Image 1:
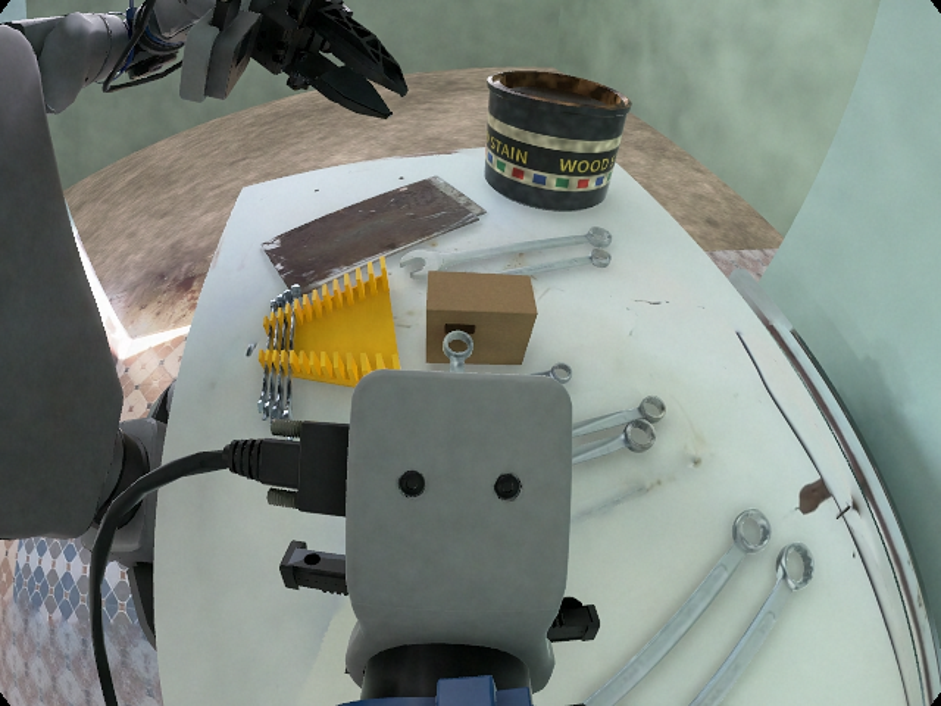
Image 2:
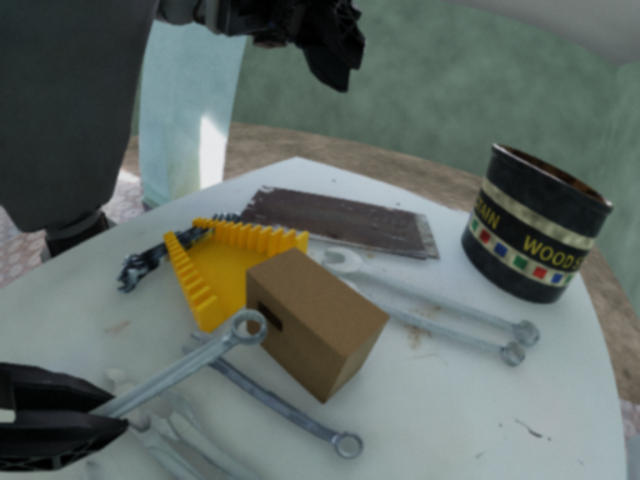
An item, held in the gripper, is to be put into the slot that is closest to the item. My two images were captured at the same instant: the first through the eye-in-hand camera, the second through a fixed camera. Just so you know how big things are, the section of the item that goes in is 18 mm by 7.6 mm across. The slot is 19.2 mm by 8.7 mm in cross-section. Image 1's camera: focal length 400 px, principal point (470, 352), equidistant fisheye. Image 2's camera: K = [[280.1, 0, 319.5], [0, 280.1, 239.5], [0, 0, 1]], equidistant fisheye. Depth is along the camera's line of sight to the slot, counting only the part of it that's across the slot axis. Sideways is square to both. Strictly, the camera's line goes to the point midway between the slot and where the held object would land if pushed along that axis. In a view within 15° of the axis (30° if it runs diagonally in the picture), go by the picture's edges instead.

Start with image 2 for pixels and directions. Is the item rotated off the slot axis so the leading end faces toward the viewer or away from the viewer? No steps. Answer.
toward
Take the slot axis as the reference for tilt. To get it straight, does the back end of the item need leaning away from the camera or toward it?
Toward the camera
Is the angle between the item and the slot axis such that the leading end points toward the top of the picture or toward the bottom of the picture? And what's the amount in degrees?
up, 1 degree
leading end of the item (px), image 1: (458, 333)
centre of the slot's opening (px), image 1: (459, 329)
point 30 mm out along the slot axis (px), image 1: (460, 369)
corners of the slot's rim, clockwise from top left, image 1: (444, 323), (476, 324), (474, 334), (443, 333)
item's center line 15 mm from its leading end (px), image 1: (457, 354)
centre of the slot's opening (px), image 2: (269, 316)
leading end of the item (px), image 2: (263, 318)
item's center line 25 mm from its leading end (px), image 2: (221, 344)
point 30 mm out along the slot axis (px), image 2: (219, 345)
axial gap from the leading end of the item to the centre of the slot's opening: 3 mm
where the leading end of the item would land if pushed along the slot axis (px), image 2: (268, 315)
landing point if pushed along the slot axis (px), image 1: (458, 329)
